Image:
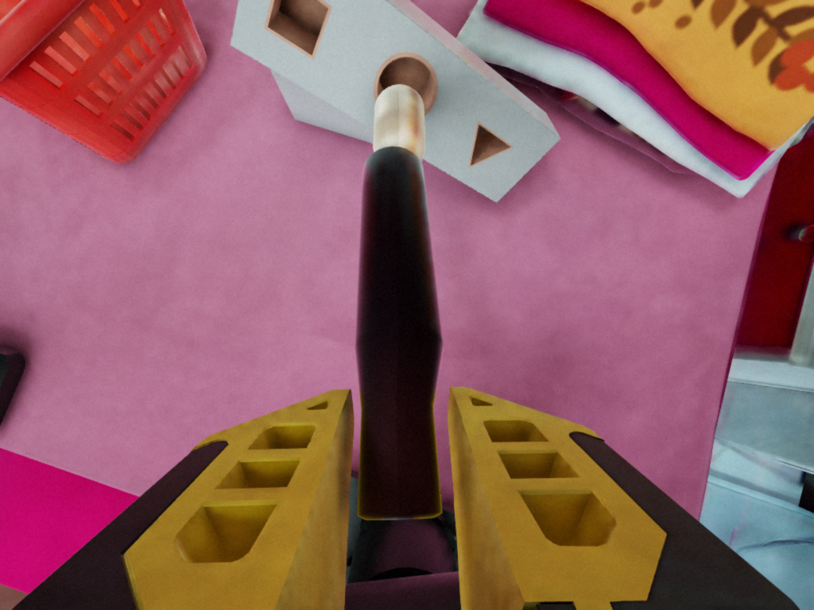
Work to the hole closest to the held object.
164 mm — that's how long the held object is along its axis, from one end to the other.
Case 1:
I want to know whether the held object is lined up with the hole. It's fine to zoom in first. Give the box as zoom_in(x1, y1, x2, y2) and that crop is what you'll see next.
zoom_in(290, 0, 510, 220)
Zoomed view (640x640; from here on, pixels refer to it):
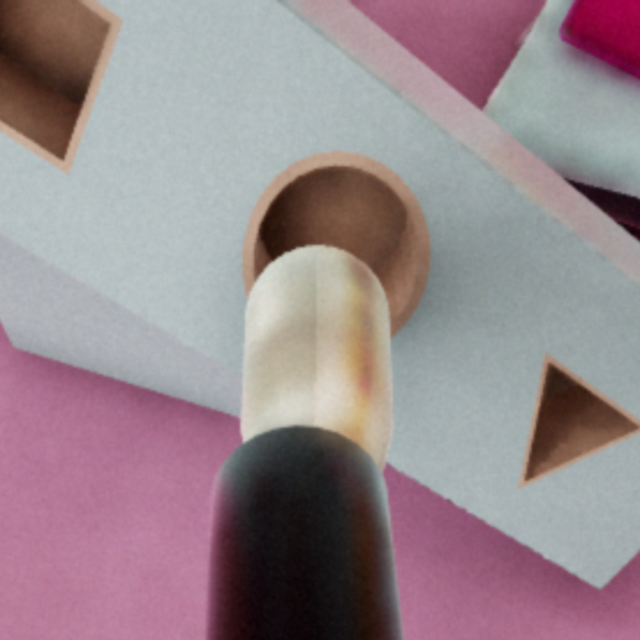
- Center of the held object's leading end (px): (317, 319)
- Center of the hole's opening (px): (335, 265)
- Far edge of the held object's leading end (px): (320, 389)
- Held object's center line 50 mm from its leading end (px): (326, 504)
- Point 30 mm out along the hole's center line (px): (340, 350)
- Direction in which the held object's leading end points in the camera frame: [-0.04, -0.82, 0.57]
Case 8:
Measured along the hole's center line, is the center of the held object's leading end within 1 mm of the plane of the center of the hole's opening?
No
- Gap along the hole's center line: 15.7 mm
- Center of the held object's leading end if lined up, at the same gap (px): (337, 307)
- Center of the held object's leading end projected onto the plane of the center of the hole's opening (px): (315, 277)
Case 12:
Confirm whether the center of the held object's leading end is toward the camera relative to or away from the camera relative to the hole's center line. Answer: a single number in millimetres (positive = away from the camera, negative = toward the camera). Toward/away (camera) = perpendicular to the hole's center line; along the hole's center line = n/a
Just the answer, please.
1.7
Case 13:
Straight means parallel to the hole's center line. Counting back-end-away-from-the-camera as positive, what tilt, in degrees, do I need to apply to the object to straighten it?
-2 degrees
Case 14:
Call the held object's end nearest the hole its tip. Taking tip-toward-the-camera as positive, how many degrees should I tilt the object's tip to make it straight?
-2 degrees
